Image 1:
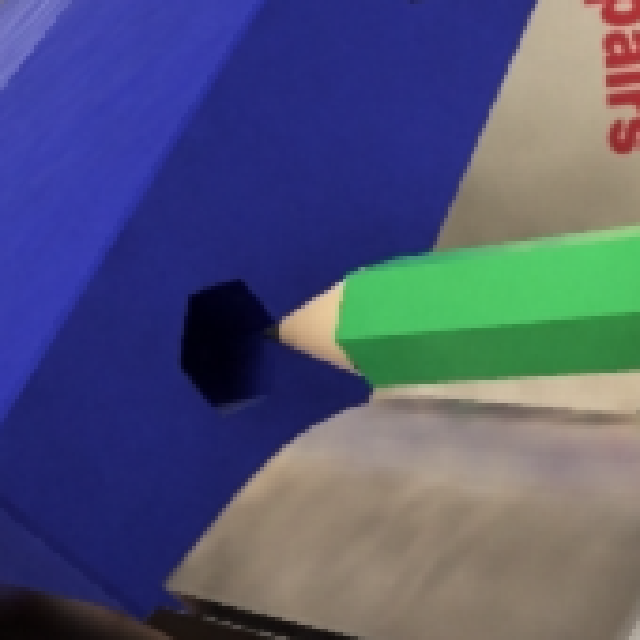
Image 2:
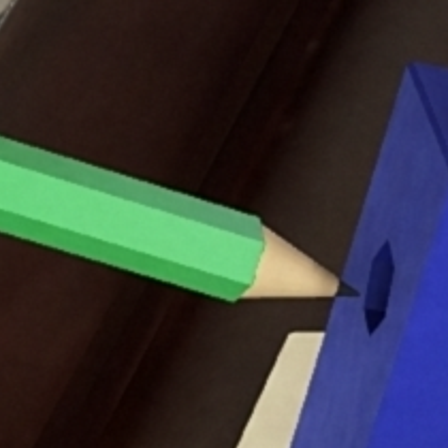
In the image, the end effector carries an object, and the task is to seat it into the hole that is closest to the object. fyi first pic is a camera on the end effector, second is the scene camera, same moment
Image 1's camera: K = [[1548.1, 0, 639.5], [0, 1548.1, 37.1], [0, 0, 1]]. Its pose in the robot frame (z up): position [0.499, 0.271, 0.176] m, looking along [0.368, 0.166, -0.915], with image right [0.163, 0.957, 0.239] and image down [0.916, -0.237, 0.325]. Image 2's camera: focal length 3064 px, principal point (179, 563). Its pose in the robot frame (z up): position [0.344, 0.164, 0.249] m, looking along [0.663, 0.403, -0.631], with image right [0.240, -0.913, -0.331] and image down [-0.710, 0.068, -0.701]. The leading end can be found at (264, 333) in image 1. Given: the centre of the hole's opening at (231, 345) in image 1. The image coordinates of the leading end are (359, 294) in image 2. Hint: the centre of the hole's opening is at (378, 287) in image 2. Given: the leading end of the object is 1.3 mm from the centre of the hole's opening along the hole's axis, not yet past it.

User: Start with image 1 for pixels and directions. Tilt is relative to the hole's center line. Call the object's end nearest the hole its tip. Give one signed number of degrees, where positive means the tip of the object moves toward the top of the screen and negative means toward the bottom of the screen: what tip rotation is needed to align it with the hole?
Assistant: -5
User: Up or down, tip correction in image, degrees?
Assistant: Down 5°
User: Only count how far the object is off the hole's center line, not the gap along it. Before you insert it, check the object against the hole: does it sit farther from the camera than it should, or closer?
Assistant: Farther
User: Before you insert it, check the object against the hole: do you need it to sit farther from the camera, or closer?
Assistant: Closer
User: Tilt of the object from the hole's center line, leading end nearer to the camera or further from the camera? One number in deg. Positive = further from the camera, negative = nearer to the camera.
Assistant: +8
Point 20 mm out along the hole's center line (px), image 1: (479, 289)
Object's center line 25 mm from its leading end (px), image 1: (553, 304)
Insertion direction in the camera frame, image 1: [-0.84, 0.26, 0.48]
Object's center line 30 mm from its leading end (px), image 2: (52, 200)
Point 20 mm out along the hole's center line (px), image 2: (164, 251)
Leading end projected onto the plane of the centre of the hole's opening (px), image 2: (372, 297)
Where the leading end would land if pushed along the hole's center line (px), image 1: (250, 336)
